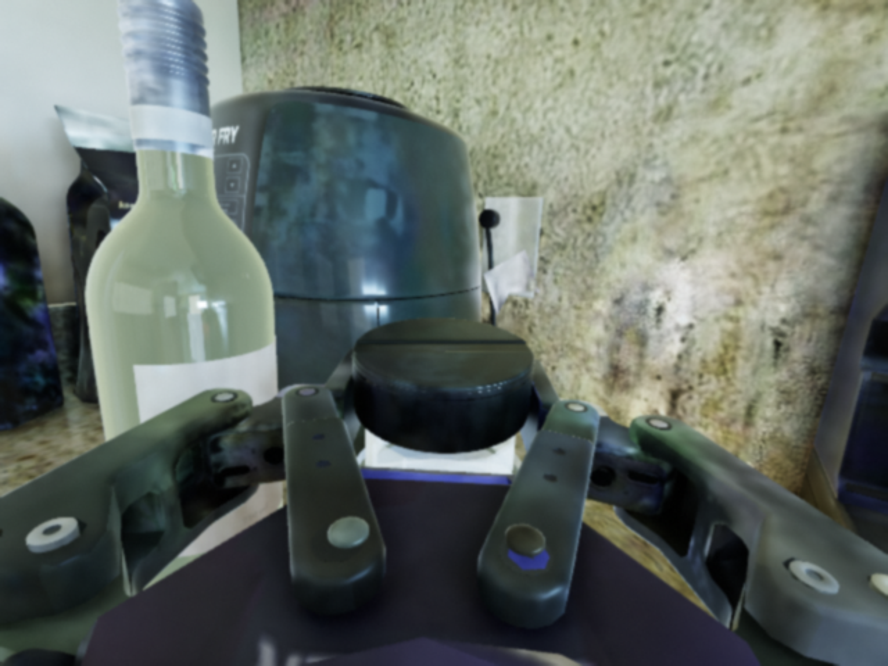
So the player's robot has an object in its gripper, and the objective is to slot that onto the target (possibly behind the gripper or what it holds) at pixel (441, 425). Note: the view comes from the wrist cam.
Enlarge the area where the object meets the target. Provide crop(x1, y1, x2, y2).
crop(290, 290, 550, 550)
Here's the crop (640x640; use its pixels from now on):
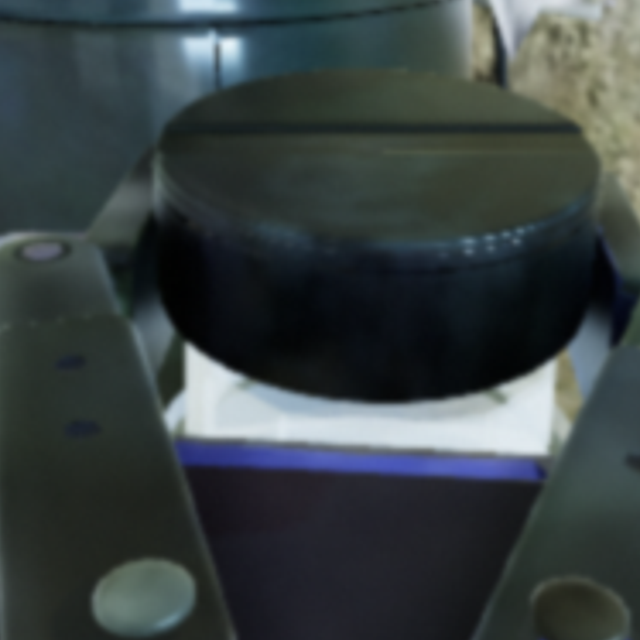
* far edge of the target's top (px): [377, 263]
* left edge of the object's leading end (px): [163, 265]
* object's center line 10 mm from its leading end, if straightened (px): [377, 202]
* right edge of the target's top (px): [560, 343]
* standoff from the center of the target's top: 0.8 cm

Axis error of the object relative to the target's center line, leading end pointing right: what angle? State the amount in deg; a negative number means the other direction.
0
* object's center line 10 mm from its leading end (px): [377, 206]
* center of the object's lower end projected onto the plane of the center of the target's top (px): [371, 333]

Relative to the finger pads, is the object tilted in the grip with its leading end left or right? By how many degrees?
0°
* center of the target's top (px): [374, 333]
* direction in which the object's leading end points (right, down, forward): [-0.04, 0.93, 0.35]
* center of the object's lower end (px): [373, 275]
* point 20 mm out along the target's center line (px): [381, 189]

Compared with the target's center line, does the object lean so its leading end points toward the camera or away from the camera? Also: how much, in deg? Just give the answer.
7° away

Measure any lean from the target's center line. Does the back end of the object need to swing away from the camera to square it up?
Yes
